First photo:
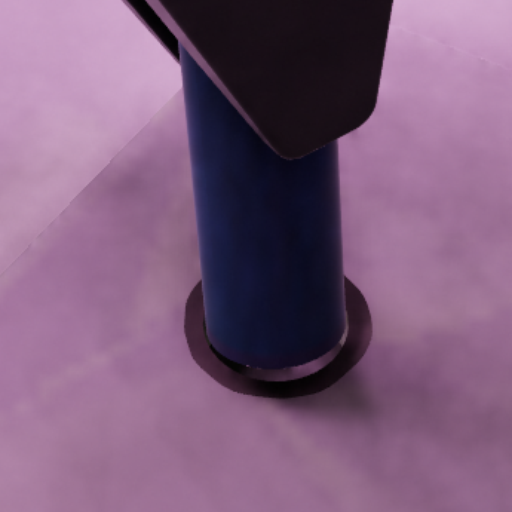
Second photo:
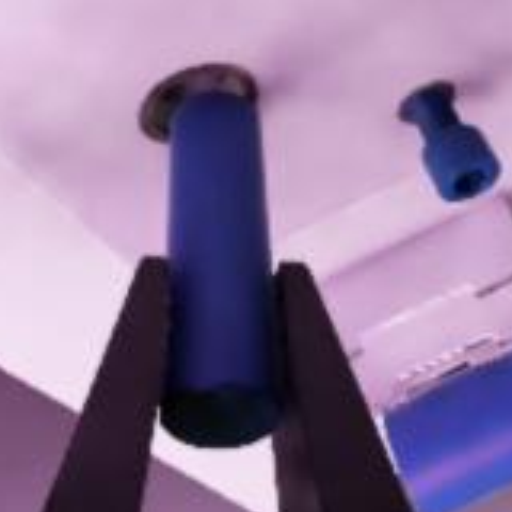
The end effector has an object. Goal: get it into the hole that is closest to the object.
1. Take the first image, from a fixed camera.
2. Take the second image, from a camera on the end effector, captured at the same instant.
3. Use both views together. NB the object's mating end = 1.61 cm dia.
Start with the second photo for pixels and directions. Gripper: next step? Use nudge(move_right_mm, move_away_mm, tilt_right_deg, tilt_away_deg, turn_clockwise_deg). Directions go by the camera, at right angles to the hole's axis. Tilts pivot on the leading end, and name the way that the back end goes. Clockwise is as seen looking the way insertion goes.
nudge(-2.1, -2.0, 12, 8, 0)

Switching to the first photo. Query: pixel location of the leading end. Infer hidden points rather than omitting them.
(276, 327)

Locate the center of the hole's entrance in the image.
(275, 321)

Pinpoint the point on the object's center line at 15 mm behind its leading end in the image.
(268, 218)

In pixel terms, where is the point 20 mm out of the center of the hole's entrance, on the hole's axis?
(275, 205)

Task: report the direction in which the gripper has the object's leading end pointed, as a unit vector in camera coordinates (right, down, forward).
[0.08, 0.88, 0.47]

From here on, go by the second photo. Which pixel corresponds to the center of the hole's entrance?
(199, 106)

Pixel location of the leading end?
(215, 121)

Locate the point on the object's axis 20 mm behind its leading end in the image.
(218, 219)

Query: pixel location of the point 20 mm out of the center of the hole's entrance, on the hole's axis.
(228, 206)

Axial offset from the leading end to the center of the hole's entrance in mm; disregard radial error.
3 mm

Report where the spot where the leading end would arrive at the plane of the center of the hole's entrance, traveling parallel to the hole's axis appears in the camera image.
(212, 109)

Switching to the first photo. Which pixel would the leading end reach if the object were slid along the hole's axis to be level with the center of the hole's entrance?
(276, 341)
